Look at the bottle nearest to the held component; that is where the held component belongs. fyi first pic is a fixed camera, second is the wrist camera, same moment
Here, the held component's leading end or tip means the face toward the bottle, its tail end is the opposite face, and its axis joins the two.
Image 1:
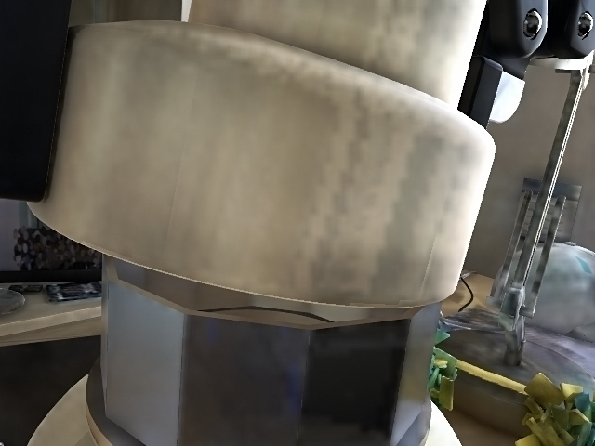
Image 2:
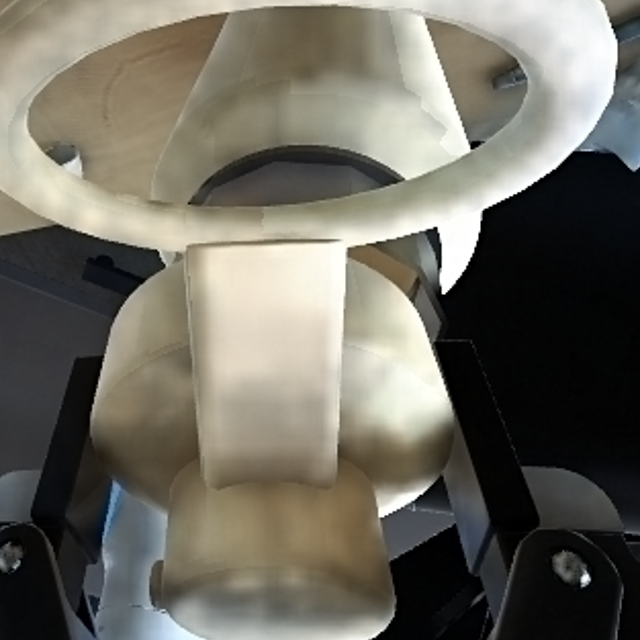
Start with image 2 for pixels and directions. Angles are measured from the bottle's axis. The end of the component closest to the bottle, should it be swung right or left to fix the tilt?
It should be swung right.
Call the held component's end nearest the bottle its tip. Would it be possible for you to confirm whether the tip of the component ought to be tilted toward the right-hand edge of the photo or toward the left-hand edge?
It ought to be tilted toward the right-hand edge.
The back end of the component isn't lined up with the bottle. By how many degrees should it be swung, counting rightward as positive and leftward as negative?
-8°
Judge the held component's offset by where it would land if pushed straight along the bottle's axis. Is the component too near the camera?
No
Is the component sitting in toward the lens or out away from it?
out
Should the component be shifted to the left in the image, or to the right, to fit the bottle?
It should be shifted to the right.
